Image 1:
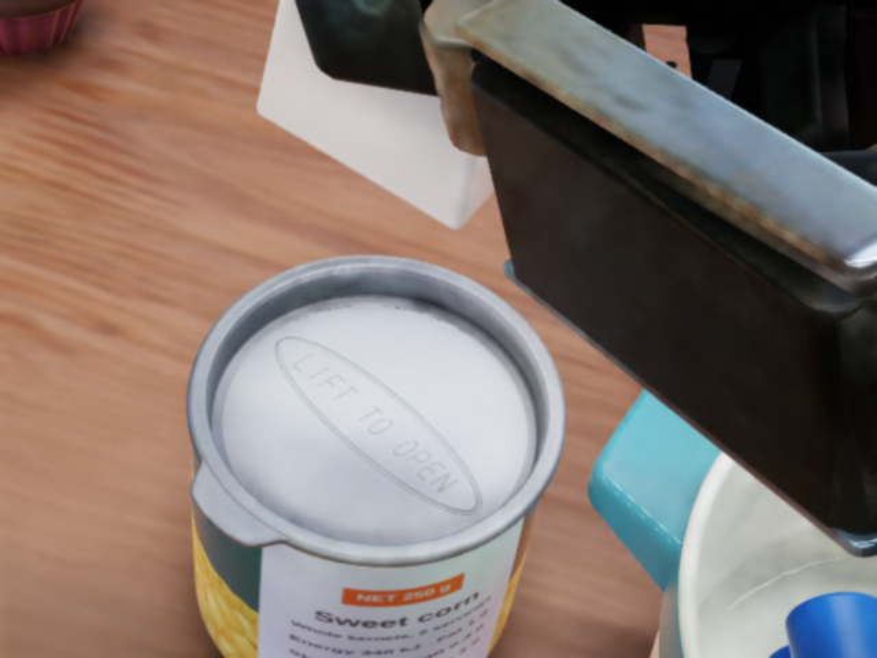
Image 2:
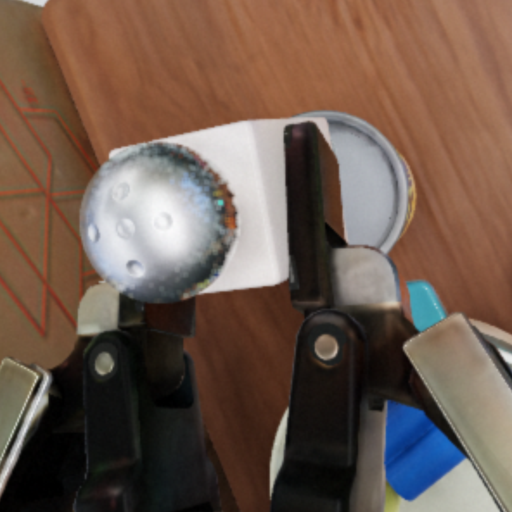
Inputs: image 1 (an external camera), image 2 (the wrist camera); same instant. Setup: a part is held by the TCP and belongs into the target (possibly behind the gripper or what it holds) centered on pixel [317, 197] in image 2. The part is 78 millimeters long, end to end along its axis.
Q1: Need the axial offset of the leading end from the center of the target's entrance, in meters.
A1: 0.0657 m
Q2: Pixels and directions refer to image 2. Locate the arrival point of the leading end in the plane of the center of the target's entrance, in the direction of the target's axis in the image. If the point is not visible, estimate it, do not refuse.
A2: (327, 193)
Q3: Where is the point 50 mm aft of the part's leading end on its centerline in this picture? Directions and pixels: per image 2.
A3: (202, 211)
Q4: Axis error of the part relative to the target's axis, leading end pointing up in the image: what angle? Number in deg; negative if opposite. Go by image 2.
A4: +3
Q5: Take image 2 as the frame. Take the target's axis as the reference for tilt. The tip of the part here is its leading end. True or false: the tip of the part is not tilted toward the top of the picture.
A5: False
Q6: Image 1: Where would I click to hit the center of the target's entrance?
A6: (378, 397)
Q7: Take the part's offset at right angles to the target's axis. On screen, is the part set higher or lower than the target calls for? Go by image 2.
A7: higher
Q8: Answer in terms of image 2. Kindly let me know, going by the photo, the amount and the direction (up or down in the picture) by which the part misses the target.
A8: Up, 1.5 mm
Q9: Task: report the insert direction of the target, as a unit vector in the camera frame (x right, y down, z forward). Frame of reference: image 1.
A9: [-0.10, 0.63, 0.77]
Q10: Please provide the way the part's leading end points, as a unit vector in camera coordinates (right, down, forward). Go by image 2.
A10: [0.32, -0.09, 0.94]
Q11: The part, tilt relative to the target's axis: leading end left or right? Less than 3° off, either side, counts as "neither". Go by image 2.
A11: neither
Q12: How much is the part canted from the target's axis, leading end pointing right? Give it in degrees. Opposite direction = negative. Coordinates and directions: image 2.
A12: -1
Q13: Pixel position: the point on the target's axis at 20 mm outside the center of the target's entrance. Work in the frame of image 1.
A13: (387, 324)
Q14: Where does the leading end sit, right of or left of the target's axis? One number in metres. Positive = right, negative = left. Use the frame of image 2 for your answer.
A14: +0.0037
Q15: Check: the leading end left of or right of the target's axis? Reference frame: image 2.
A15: right
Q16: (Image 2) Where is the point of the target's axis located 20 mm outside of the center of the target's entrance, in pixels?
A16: (304, 198)
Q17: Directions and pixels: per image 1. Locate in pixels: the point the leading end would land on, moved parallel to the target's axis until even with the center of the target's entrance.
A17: (387, 380)
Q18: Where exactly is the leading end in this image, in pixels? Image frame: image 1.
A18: (420, 108)
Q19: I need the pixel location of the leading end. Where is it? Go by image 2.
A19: (275, 194)
